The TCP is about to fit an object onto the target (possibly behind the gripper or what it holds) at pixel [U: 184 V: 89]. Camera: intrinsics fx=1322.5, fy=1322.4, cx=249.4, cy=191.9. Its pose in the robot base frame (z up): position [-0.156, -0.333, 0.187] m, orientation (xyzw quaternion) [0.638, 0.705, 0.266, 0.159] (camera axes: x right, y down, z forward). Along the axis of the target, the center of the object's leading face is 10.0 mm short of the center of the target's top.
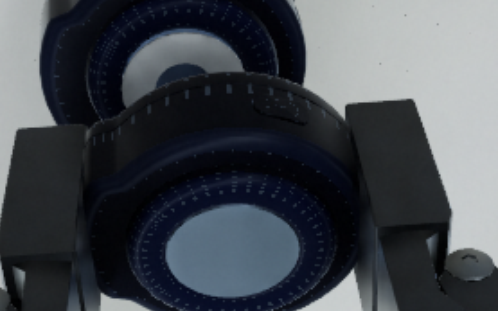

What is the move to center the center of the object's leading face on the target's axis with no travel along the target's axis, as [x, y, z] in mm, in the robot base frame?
[-4.5, -3.5, 0.0]

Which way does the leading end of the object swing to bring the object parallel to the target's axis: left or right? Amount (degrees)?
left, 4°

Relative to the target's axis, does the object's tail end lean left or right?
left

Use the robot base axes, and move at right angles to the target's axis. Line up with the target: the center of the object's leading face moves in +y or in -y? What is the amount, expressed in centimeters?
-y, 0.35 cm

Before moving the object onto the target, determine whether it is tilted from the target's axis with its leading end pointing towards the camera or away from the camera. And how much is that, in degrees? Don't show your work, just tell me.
towards, 9°

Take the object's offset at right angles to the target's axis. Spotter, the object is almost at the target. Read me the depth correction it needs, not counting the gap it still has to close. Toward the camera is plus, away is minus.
+5.2 mm

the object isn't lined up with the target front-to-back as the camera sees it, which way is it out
back, away from the camera

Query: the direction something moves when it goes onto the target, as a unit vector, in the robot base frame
[0.00, 0.00, -1.00]

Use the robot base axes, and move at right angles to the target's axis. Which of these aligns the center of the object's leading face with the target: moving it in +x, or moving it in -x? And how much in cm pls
-x, 0.45 cm
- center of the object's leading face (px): (218, 172)
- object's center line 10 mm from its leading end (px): (223, 239)
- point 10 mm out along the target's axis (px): (191, 137)
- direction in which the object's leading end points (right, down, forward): [-0.07, -0.70, 0.71]
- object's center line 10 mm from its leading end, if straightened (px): (227, 227)
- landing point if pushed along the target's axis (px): (209, 124)
